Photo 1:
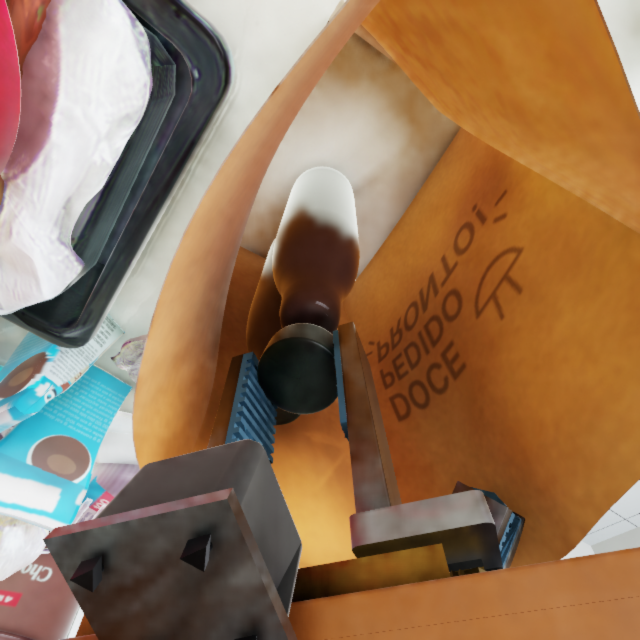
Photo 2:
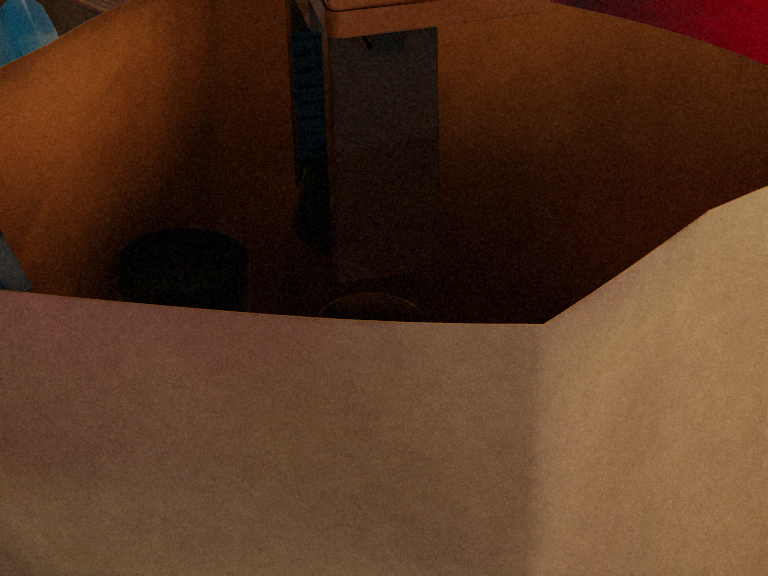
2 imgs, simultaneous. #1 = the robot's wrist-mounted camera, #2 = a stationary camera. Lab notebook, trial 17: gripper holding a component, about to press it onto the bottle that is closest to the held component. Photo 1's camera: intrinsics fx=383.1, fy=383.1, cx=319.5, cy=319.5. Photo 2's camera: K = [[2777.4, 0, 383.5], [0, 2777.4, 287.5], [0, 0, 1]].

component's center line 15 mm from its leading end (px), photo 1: (299, 378)
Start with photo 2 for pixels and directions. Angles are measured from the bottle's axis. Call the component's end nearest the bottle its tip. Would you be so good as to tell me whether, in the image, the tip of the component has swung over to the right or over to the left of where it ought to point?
It has swung 14° over to the left.
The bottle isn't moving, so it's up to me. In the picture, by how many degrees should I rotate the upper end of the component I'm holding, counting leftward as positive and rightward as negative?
14°
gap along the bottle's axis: 17.8 mm
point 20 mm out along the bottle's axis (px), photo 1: (306, 357)
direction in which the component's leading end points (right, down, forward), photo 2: [-0.25, 0.88, 0.40]
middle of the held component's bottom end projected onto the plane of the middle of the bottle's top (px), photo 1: (307, 332)
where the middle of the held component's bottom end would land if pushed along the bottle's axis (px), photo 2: (357, 308)
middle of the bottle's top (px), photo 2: (370, 310)
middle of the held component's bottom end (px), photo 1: (305, 359)
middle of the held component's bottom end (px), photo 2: (357, 239)
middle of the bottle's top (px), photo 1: (309, 326)
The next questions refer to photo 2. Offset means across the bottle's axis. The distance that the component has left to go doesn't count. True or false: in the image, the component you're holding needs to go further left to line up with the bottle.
False
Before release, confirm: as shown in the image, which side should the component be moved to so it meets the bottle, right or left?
Right
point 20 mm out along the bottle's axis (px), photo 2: (370, 232)
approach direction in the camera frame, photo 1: [0.03, -0.57, 0.82]
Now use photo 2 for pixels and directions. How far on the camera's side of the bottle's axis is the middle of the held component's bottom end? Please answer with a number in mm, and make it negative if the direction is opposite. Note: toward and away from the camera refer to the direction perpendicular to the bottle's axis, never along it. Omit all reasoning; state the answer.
-0.9
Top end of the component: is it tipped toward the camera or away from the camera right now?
away
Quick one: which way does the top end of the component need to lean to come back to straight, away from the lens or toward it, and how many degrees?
Toward the lens, 3°
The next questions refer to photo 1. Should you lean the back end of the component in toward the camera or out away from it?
away
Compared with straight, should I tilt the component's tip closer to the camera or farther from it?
Closer to the camera.
